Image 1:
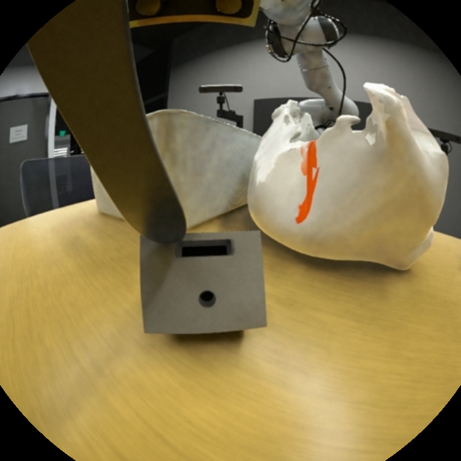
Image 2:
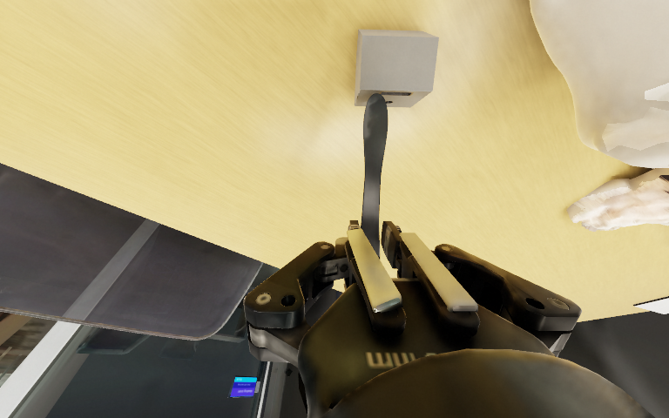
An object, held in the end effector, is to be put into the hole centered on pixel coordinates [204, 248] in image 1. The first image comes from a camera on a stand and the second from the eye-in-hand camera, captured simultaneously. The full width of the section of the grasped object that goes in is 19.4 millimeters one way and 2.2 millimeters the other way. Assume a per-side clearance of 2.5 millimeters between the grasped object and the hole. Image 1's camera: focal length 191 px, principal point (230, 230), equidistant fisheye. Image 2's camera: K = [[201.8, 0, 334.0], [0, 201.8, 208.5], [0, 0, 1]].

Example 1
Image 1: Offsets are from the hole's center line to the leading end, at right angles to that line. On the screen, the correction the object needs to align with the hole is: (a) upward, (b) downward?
(b) downward

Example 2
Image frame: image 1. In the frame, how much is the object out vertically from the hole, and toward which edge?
2 mm, toward the top edge

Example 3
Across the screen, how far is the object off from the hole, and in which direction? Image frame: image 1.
16 mm to the left

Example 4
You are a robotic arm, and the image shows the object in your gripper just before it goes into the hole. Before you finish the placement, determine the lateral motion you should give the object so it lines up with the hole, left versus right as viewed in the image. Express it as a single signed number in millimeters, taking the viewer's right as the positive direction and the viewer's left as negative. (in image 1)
+16 mm

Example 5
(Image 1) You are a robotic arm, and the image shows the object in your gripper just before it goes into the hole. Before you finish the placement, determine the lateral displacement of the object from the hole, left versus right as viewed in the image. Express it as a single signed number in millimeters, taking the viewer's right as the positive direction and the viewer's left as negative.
-16 mm

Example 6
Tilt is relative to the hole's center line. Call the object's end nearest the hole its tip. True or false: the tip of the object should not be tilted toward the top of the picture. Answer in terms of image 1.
False
